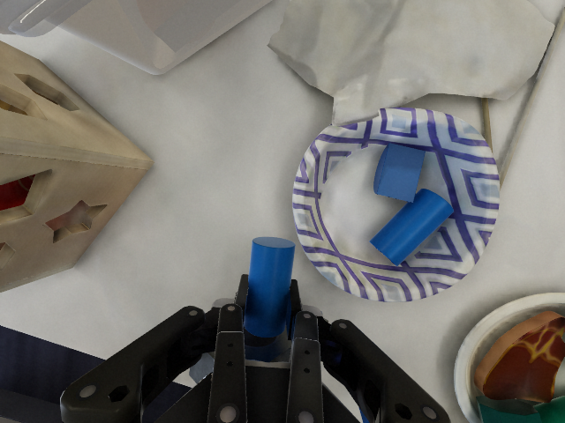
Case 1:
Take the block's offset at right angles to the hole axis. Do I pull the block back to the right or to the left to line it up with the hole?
left
